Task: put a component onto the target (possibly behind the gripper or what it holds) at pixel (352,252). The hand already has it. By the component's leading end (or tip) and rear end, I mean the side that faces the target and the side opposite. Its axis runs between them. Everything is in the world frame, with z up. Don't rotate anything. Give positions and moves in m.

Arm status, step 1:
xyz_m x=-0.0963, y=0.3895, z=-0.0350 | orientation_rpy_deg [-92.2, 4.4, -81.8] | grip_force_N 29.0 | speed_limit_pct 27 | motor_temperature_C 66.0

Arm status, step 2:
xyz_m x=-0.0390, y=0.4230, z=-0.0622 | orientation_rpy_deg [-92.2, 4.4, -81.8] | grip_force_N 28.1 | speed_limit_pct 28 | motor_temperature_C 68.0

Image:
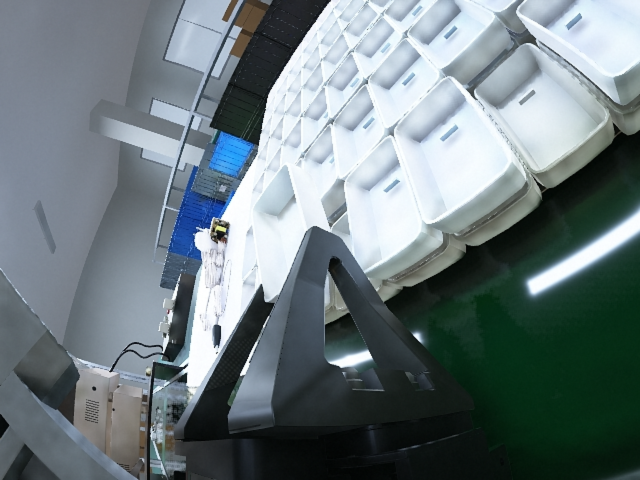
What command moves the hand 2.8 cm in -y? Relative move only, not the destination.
x=0.0000, y=-0.0280, z=0.0000
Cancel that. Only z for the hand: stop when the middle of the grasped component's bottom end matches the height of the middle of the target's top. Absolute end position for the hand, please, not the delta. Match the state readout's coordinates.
x=-0.0390, y=0.4230, z=-0.0938
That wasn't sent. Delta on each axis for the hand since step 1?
x=0.0573, y=0.0335, z=-0.0272
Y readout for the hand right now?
0.4230 m
